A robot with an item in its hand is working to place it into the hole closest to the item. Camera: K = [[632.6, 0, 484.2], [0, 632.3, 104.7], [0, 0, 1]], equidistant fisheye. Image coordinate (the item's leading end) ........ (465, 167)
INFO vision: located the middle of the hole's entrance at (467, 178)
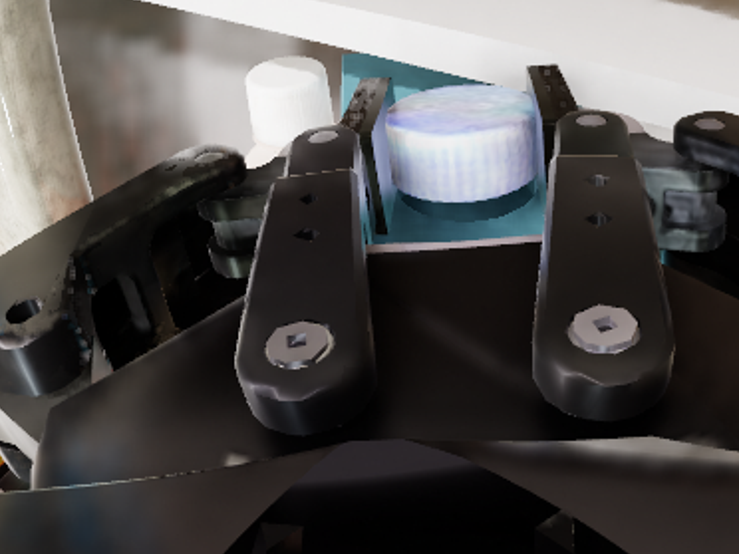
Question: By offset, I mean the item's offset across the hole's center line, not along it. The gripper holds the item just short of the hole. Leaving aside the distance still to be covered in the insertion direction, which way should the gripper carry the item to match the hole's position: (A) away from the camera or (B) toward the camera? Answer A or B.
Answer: A

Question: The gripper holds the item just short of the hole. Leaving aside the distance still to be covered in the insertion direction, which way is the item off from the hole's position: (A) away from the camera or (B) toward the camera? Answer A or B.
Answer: B

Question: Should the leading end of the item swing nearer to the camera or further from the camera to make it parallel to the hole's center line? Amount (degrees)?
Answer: 7° further

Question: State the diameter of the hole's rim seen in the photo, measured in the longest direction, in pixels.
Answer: 144

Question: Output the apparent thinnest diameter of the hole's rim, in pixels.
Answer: 79

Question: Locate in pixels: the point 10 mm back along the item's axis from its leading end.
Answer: (461, 124)

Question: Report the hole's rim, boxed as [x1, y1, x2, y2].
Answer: [395, 142, 538, 221]

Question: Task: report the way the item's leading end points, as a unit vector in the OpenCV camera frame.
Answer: [0.06, 0.94, 0.33]

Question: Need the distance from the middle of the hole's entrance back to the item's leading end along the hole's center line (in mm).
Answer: 9.4

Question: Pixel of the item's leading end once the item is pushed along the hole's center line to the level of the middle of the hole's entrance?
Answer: (466, 203)

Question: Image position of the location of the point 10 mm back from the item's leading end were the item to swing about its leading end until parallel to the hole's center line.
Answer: (463, 127)
